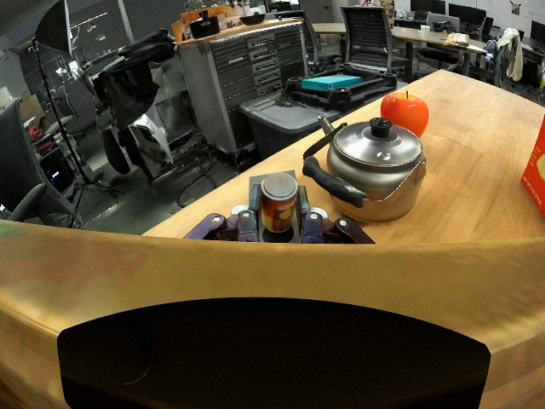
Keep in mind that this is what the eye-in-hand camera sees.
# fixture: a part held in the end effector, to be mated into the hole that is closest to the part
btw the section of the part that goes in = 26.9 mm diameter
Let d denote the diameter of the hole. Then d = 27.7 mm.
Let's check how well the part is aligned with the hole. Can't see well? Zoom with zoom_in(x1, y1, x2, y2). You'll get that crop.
zoom_in(220, 140, 340, 260)
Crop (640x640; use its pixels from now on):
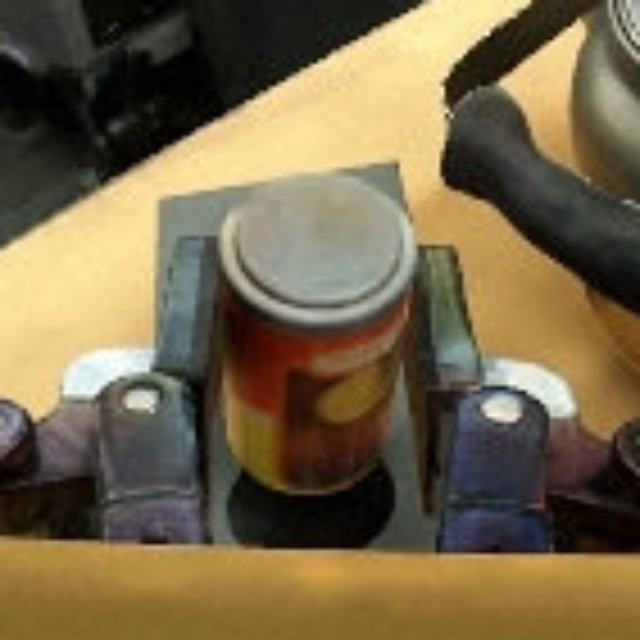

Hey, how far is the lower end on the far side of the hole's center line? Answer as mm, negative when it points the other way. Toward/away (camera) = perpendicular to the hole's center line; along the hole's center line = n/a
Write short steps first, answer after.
Lower end at (307, 426), hole at (310, 500)
Gap along the axis ≈ 3.7 mm
Pushed straight in, it lands at (310, 441)
Its miss has a component of 57.4 px away from the camera
Scale that way ≈ 4.44 px/mm
Offset = 57.4 / 4.44 = 12.9 mm
Answer: 12.9

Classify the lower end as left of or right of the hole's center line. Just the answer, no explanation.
right

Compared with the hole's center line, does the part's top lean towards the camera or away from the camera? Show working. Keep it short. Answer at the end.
Lower end at (307, 426)
50 mm back along its center line: (319, 238)
If it were straight, that would be at (259, 182)
The difference has a component of 54.7 px towards the camera
At about 4.24 px/mm, that's 54.7 / 4.24 = 12.9 mm
Its top leans asin(12.9 / 50) = 15° that way, so its lower end points away from the camera
Answer: towards

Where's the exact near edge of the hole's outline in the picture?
(323, 565)

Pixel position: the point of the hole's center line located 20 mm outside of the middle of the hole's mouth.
(292, 414)

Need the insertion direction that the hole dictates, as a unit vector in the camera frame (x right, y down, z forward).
[0.15, 0.73, 0.66]

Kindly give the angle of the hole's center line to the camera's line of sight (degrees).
42
